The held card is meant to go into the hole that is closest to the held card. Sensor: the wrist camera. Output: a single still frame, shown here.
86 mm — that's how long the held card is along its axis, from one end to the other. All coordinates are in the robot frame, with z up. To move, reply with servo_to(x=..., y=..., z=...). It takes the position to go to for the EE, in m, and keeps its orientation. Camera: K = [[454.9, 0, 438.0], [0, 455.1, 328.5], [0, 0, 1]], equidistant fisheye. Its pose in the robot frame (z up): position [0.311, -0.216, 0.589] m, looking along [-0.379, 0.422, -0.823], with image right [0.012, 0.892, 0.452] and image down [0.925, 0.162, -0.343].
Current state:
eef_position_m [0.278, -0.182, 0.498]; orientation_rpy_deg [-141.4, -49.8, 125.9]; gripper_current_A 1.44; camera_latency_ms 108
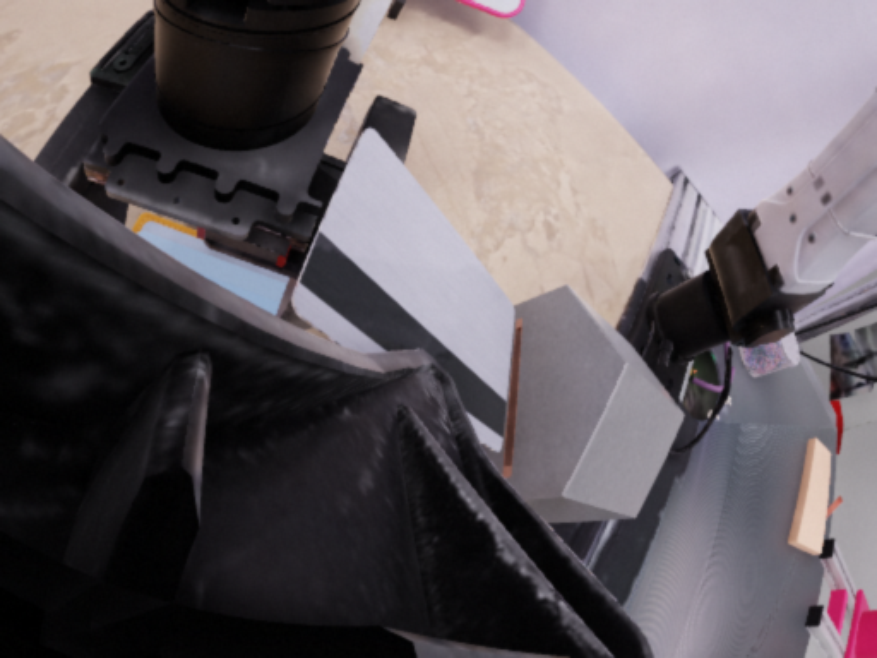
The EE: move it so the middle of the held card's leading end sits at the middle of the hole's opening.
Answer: servo_to(x=0.279, y=-0.168, z=0.482)
